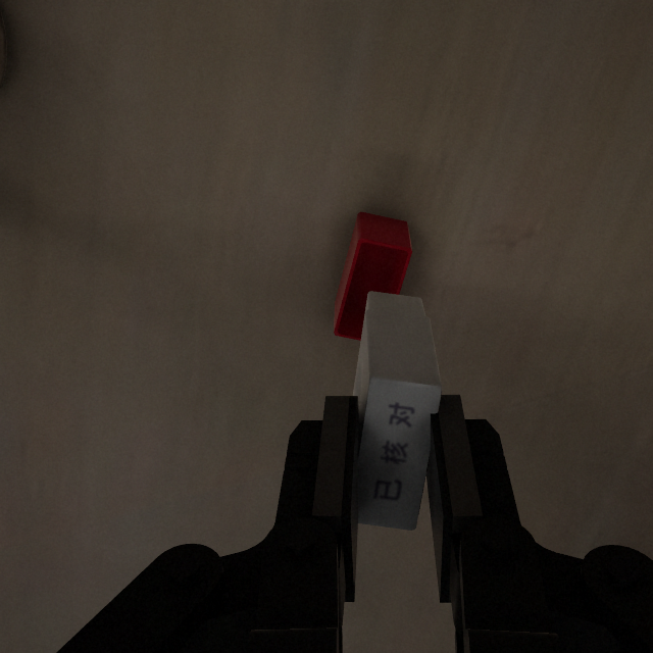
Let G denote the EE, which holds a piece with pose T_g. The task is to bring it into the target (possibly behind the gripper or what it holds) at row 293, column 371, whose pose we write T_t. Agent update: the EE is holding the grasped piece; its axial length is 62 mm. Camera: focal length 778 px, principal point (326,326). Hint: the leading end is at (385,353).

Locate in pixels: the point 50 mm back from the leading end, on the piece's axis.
(391,431)
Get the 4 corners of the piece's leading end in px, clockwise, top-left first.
(368,290), (422,297), (402,412), (351,405)
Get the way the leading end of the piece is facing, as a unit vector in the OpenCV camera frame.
[0.05, -0.31, 0.95]
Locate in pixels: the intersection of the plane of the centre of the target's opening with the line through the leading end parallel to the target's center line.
(381,285)
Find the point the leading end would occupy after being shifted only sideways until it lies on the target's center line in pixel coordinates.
(375,362)
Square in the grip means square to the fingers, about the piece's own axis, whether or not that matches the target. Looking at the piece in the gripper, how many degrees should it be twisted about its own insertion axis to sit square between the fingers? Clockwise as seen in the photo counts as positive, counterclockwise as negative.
-9°
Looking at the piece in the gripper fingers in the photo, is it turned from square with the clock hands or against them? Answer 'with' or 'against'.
with
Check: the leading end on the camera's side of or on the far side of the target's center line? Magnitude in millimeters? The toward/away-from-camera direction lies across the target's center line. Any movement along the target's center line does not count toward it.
Camera's side, 2.9 mm
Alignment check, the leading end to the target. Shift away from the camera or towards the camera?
Away
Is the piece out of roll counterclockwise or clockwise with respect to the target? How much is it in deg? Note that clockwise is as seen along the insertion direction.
Counterclockwise, 6 degrees
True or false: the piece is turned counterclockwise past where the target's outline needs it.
True
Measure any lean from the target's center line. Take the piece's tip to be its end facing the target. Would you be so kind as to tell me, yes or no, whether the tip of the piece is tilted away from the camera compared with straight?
Yes
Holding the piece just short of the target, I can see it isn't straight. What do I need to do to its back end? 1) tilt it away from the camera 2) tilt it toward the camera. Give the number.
1
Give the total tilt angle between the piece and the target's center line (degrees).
13 degrees
